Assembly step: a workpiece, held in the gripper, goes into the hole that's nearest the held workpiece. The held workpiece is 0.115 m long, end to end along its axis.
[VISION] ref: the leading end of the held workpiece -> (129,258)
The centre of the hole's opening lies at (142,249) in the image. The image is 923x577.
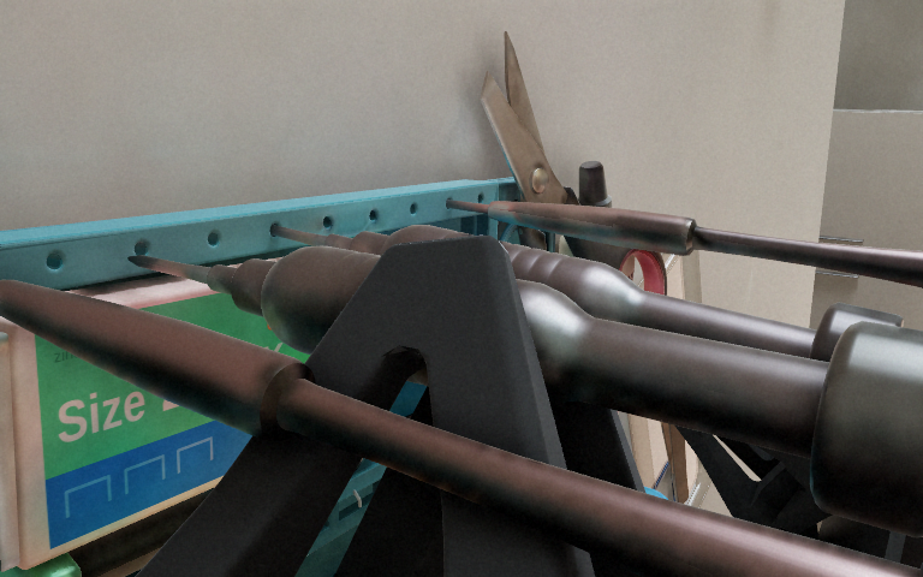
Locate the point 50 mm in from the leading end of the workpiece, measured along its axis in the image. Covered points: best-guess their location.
(370,311)

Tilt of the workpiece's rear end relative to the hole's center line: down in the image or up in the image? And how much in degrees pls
down, 1°

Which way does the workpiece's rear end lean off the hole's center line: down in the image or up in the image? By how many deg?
down, 1°

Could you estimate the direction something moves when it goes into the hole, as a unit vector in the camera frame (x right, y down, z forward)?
[-0.84, -0.13, 0.53]

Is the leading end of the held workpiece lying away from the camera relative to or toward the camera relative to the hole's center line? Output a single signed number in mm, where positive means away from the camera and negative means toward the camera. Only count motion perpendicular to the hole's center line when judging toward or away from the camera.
-3.0

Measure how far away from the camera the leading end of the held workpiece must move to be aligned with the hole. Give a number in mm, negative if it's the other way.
3.0

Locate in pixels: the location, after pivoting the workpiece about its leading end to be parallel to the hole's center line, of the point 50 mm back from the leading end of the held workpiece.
(373,303)

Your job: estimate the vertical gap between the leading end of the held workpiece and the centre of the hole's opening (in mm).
1.3 mm

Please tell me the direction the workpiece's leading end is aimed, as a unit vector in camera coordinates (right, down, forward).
[-0.83, -0.16, 0.53]

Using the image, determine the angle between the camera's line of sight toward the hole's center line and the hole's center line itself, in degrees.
37°

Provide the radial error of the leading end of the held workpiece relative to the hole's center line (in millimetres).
3.5 mm
